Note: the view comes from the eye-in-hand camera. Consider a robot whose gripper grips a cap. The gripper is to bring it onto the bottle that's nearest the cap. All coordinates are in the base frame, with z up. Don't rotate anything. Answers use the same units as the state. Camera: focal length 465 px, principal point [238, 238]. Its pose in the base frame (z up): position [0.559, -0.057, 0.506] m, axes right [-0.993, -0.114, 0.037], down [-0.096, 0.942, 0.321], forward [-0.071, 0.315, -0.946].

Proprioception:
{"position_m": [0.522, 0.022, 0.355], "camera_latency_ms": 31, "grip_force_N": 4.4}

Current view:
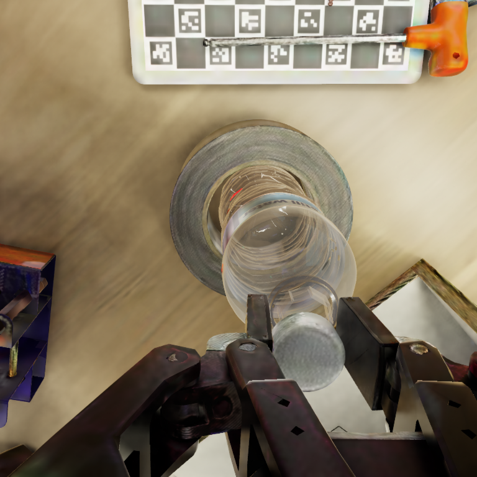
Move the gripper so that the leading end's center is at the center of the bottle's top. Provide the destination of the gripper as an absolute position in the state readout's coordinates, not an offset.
[0.519, 0.018, 0.343]
